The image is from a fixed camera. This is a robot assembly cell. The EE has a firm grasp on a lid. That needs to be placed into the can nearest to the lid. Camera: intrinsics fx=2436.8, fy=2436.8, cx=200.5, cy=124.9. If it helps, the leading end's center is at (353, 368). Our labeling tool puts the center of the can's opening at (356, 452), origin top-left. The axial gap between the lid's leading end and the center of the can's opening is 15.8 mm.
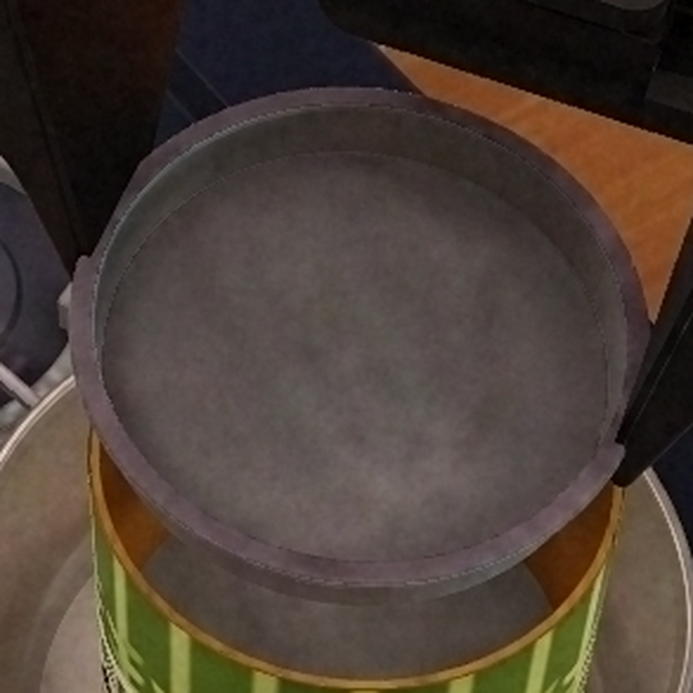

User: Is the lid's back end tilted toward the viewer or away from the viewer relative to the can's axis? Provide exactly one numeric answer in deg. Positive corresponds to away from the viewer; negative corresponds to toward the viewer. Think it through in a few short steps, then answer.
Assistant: If it were straight, the lid would be seen about 37° from end-on
It's seen about 31° from end-on
Its back end leans 37 - 31 = 6° toward the viewer, so its leading end points away from the viewer
Final answer: -6
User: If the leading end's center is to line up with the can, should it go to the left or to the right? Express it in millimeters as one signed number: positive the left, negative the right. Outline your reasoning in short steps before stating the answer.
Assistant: Leading end at (353, 368), can at (356, 452)
Gap along the axis ≈ 15.8 mm
Pushed straight in, it lands at (346, 449)
Its miss has a component of 9.8 px to the left
Scale that way ≈ 8.53 px/mm
Offset = 9.8 / 8.53 = 1.1 mm
Final answer: -1.1
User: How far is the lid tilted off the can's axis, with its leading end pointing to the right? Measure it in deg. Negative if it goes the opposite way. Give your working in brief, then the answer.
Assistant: Leading end at (353, 368)
10 mm back along its center line: (360, 321)
If it were straight, that would be at (358, 313)
The difference has a component of 2.5 px to the right
At about 9.14 px/mm, that's 2.5 / 9.14 = 0.3 mm
Its back end leans asin(0.3 / 10) = 2° that way, so its leading end points to the left
Final answer: -2
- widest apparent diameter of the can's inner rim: 516 px
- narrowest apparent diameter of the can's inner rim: 421 px
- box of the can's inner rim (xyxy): [100, 256, 613, 677]
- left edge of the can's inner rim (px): (100, 425)
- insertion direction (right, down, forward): [-0.01, 0.68, 0.73]
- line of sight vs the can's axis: 35°
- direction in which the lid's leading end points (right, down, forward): [-0.02, 0.59, 0.80]
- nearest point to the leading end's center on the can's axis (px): (363, 371)
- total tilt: 6°
